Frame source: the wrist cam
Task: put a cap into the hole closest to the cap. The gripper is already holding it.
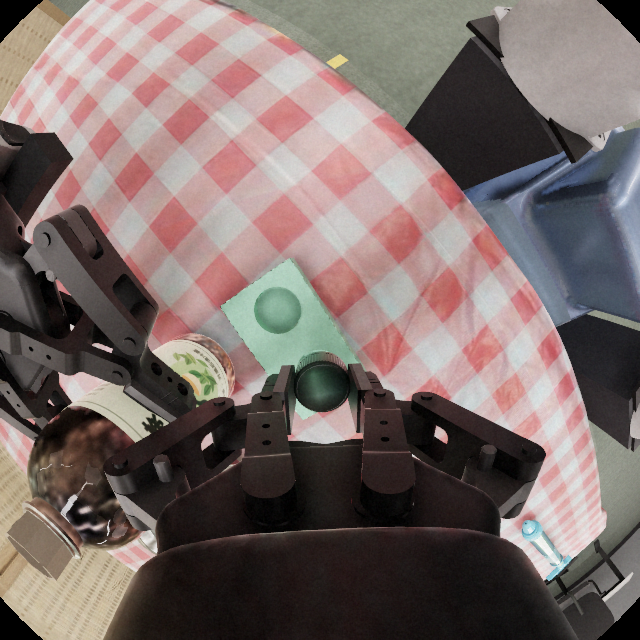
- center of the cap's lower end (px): [321, 376]
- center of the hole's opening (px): [319, 371]
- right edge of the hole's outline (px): [341, 371]
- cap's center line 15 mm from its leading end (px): [322, 386]
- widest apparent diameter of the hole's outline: 46 px
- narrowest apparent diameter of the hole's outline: 42 px
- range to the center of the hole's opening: 19.6 cm
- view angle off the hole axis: 23°
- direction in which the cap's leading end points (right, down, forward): [-0.01, -0.19, 0.98]
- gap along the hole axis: 29.8 mm
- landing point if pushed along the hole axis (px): [321, 358]
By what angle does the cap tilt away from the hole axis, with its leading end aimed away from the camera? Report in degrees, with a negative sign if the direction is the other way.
1
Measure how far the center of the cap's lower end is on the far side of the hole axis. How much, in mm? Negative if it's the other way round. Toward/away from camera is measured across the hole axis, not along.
-9.4
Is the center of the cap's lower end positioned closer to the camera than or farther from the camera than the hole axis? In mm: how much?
closer, 9.4 mm
